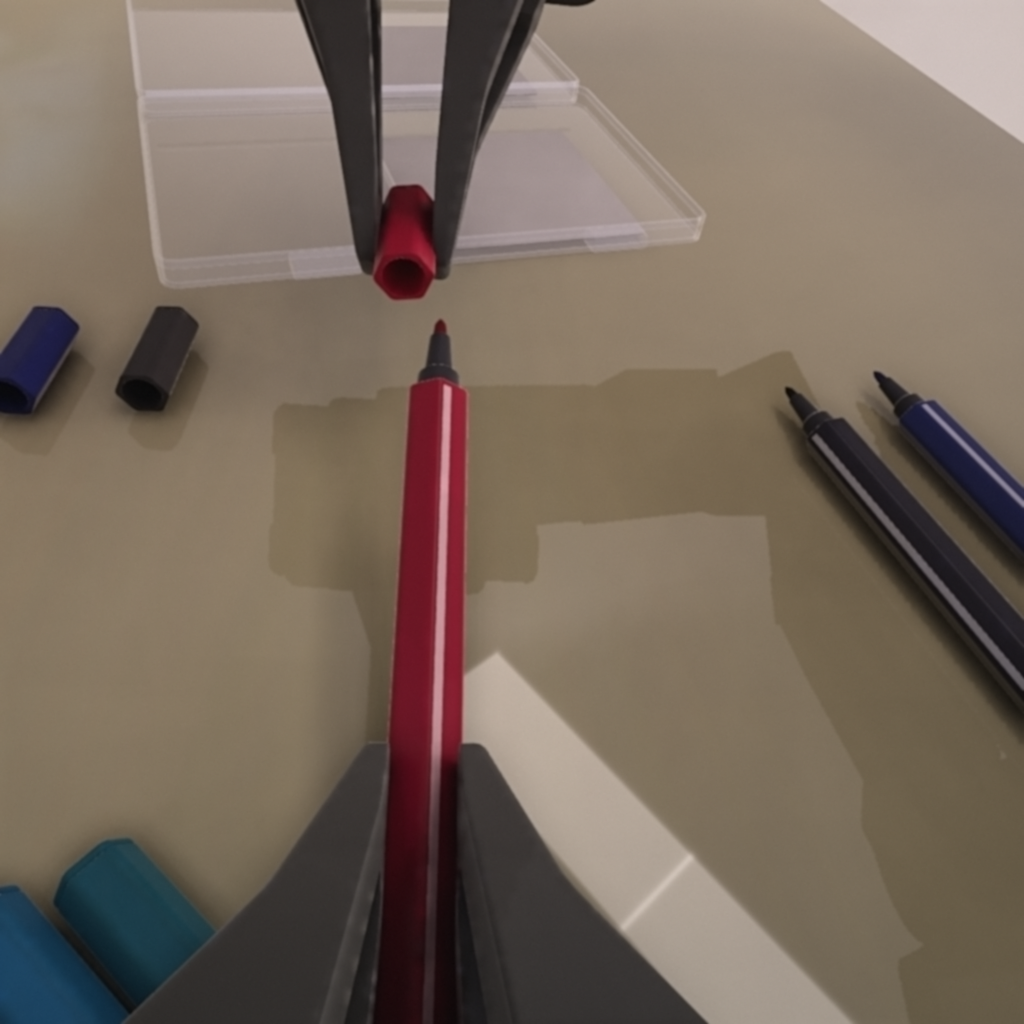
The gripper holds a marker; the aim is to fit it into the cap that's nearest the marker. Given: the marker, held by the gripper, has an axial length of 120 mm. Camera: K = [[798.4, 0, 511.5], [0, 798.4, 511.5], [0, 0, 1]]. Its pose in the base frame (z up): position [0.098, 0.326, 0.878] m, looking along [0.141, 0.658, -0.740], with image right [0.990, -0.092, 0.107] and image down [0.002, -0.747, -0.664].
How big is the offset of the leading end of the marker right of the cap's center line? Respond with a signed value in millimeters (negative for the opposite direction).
7

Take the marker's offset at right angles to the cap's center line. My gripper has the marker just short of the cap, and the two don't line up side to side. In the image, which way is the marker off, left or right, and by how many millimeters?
Right, 7 mm

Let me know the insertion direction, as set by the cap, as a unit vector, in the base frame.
[0.05, 1.00, 0.03]

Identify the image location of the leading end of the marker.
[440, 319]

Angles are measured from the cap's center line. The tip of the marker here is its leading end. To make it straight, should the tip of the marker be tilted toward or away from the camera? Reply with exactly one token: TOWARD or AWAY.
AWAY

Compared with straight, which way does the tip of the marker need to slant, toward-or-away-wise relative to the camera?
Away from the camera

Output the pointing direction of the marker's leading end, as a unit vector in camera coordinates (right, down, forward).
[-0.02, -0.87, 0.49]

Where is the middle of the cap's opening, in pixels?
[403, 277]

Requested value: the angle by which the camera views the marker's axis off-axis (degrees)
47.4°

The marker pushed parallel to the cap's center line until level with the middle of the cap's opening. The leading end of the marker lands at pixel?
[441, 281]
